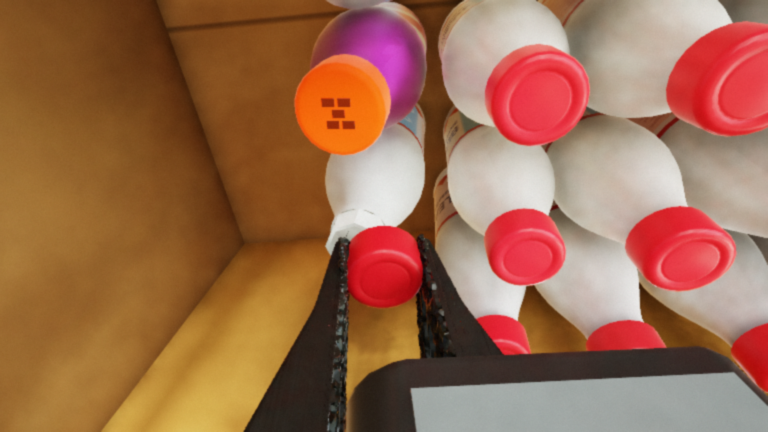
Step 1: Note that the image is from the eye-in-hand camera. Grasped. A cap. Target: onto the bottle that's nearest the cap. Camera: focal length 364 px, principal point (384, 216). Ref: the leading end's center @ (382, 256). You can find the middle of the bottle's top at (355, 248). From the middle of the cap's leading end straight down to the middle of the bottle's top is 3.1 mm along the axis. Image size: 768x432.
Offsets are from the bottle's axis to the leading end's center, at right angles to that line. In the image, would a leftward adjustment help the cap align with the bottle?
Yes
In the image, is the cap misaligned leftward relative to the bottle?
No
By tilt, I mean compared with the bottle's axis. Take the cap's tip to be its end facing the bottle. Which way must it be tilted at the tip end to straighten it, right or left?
right
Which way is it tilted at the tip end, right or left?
left
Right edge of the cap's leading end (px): (418, 261)
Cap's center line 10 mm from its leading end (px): (384, 273)
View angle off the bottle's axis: 38°
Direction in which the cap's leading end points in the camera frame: [-0.07, -0.54, 0.84]
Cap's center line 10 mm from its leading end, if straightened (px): (379, 273)
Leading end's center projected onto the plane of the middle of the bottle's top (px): (383, 251)
